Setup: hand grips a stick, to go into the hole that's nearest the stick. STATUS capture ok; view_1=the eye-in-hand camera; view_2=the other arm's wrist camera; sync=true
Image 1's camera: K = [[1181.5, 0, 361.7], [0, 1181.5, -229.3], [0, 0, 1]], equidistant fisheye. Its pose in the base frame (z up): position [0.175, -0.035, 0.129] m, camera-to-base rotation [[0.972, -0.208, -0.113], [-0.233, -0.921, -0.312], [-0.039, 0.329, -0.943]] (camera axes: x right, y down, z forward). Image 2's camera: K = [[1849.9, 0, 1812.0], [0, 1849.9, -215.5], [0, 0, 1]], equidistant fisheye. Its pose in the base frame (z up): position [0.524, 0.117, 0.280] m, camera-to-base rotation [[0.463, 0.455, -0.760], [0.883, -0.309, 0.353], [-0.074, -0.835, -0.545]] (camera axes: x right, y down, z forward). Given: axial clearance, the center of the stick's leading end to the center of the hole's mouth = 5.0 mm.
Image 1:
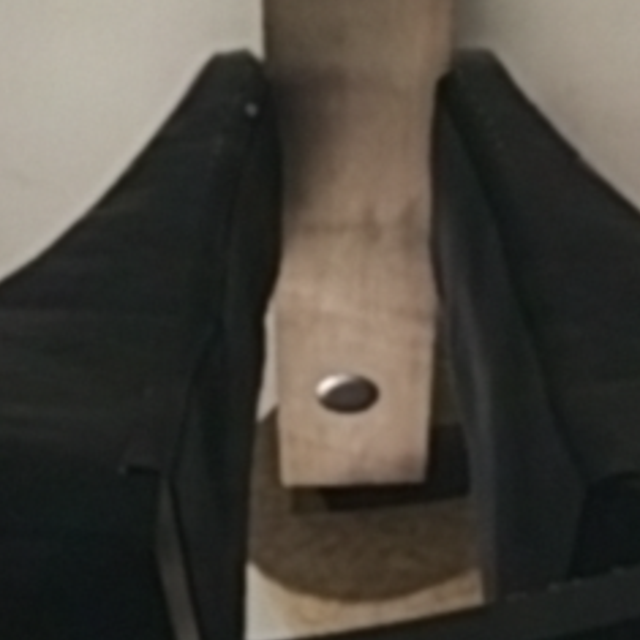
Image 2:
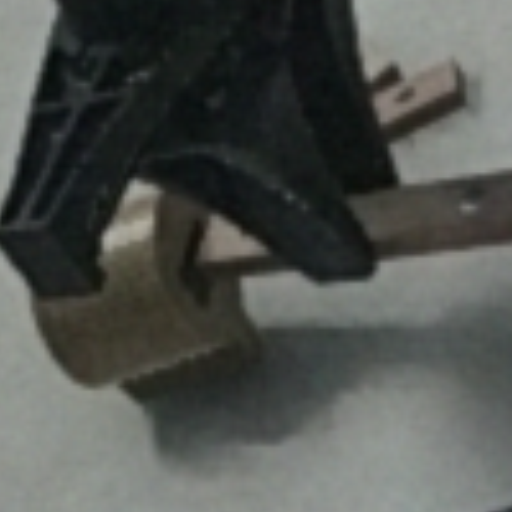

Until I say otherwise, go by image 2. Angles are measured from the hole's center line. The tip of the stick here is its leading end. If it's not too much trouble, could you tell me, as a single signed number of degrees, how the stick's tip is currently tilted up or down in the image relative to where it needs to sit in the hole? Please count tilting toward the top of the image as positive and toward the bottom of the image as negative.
+8°
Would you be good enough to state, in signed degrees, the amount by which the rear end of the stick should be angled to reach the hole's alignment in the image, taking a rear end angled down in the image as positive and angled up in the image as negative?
-8°
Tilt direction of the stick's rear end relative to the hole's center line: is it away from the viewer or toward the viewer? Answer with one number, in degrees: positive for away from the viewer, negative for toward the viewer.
-11
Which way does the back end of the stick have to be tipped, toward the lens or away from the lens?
Away from the lens
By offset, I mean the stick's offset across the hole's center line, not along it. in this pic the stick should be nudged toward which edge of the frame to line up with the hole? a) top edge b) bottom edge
b
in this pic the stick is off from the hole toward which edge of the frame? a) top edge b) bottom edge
a
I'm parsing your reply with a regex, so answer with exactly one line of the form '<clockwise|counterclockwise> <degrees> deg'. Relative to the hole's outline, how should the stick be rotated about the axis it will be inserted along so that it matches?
clockwise 4 deg
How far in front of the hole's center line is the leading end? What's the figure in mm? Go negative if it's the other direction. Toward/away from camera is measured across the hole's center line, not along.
-1
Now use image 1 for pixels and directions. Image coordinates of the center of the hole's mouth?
(380, 470)
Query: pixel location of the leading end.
(352, 464)
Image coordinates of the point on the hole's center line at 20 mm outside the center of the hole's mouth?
(342, 374)
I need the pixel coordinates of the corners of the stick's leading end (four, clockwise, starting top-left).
(283, 443), (421, 440), (425, 483), (282, 486)
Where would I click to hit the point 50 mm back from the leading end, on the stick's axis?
(354, 159)
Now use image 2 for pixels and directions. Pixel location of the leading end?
(210, 246)
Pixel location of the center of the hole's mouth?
(199, 264)
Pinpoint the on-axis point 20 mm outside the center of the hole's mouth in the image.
(256, 243)
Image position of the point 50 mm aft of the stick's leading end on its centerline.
(348, 228)
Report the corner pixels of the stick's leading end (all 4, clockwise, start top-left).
(214, 211), (228, 230), (207, 282), (192, 263)
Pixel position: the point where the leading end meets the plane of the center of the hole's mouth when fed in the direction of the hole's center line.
(196, 251)
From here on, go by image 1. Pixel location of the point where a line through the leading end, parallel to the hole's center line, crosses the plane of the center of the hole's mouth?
(362, 486)
